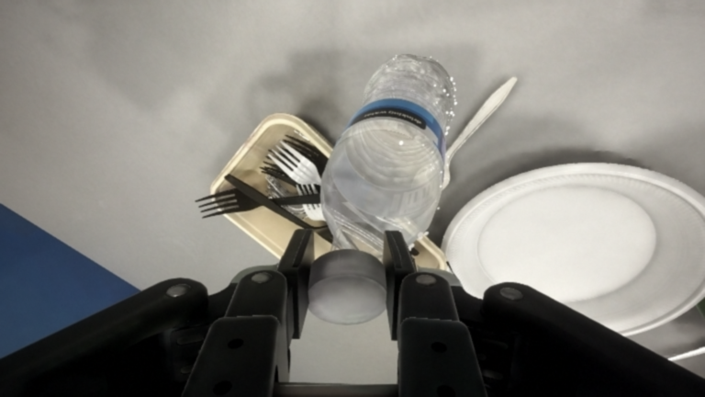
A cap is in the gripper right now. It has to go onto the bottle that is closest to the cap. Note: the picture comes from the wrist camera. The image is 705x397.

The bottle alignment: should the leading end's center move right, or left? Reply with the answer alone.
Right
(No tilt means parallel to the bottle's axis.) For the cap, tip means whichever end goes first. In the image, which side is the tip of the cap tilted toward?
Left
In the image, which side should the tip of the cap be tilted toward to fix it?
Right
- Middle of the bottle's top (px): (356, 260)
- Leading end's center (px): (347, 275)
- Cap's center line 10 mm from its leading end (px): (347, 297)
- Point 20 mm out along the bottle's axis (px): (342, 300)
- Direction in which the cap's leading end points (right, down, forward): [-0.01, -0.62, 0.79]
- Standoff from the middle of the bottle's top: 9.8 mm
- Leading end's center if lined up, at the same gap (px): (350, 278)
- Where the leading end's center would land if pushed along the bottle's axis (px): (353, 256)
